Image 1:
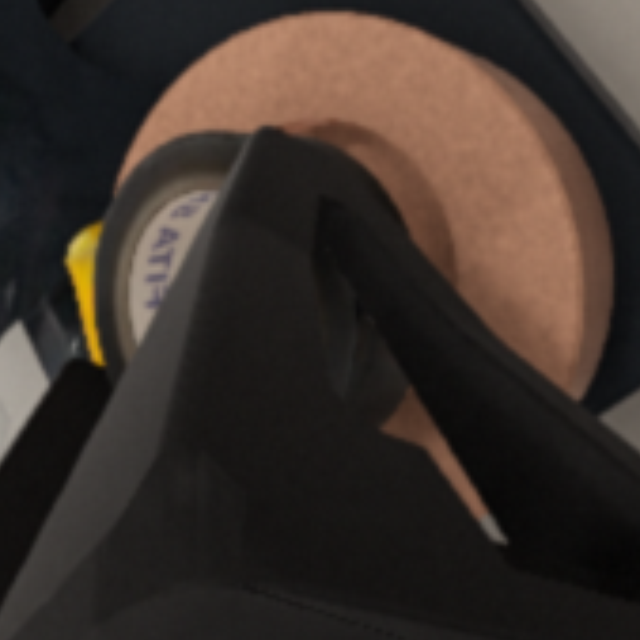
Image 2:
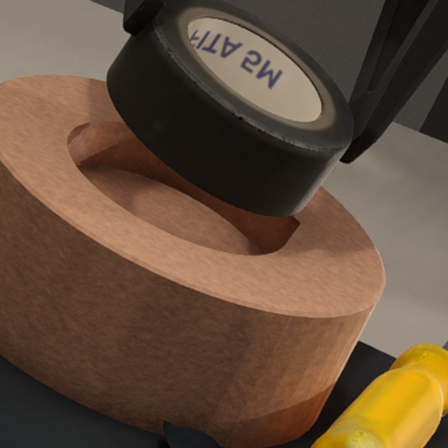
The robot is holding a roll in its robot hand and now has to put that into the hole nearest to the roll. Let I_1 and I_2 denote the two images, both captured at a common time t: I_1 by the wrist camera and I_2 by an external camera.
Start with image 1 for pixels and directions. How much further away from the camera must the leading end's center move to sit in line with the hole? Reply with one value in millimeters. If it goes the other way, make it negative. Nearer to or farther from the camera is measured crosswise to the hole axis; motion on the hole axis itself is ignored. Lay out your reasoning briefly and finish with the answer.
Image 1: leading end at (283, 300), hole at (311, 274)
Image 2: leading end at (216, 137), hole at (186, 188)
Let g be the gap along the axis, d the offset away from image 1's camera, and s the offset downward in image 1
s ≈ 2.9 mm
In image 1 it looks 5.2 mm out along the axis: 0.46 g + 0.89 d - 0.02 s = 5.2
In image 2 it looks 11.9 mm out along the axis: 0.93 g - 0.13 d + 0.34 s = 11.9
Solving: g = 11.7 mm, d = -0.1 mm
So: 0.1

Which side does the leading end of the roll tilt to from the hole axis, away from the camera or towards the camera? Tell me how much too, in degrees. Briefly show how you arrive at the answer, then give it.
If it were straight, the roll would be seen about 30° from end-on
It's seen about 39° from end-on
Its back end leans 39 - 30 = 9° away from the camera, so its leading end points towards the camera
So: 9 degrees towards
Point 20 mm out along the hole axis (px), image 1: (250, 288)
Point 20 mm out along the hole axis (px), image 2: (227, 105)
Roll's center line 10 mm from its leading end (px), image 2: (242, 100)
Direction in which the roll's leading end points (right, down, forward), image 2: [-0.53, 0.74, 0.42]
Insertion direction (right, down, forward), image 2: [-0.41, 0.83, 0.38]
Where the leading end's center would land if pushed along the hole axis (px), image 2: (192, 185)
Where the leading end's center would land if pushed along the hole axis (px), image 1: (316, 291)
